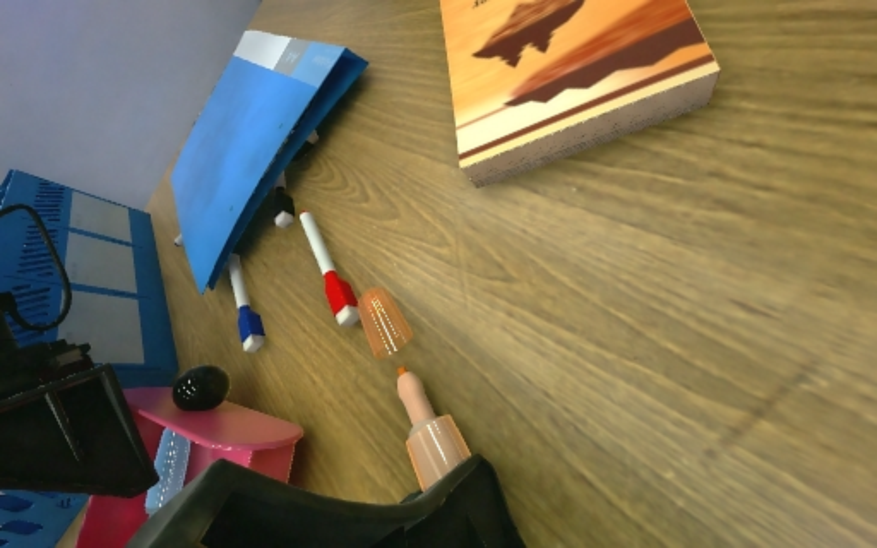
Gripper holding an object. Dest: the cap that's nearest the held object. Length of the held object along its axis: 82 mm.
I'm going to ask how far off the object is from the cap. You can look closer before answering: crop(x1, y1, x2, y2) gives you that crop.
crop(320, 270, 500, 450)
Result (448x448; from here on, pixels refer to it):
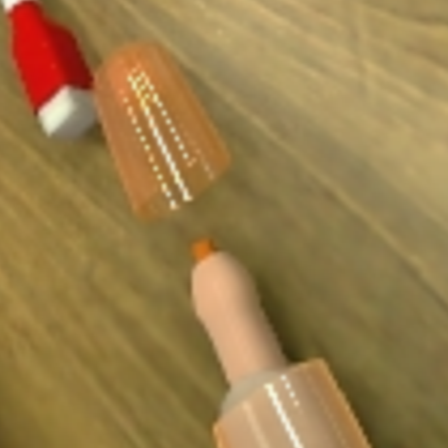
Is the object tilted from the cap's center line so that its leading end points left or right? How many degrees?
right, 2 degrees
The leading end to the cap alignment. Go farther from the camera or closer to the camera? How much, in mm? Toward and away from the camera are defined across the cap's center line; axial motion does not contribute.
Unclear from this view: probably between 6.0 mm closer and 4.0 mm farther. I'd look again from closer, or from another side.
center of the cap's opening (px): (183, 188)
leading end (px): (200, 239)
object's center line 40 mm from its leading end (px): (283, 428)
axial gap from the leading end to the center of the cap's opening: 11.1 mm
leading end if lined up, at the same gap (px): (205, 232)
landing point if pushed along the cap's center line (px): (179, 195)
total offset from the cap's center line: 3.1 mm
